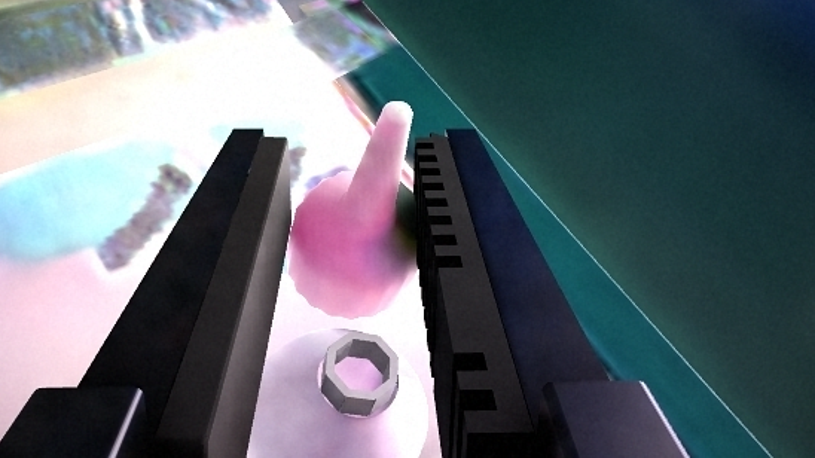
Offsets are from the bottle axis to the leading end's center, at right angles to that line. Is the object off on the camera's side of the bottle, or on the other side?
the camera's side

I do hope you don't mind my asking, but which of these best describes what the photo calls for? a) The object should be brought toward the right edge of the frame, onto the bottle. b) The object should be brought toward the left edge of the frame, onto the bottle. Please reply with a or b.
a

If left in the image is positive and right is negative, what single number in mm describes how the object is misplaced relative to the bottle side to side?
+6.4 mm

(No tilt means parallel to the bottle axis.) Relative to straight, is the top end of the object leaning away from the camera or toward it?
It leans 12 degrees toward the camera.

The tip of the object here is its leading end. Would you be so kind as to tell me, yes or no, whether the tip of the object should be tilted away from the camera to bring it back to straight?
No

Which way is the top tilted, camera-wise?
Toward the camera.
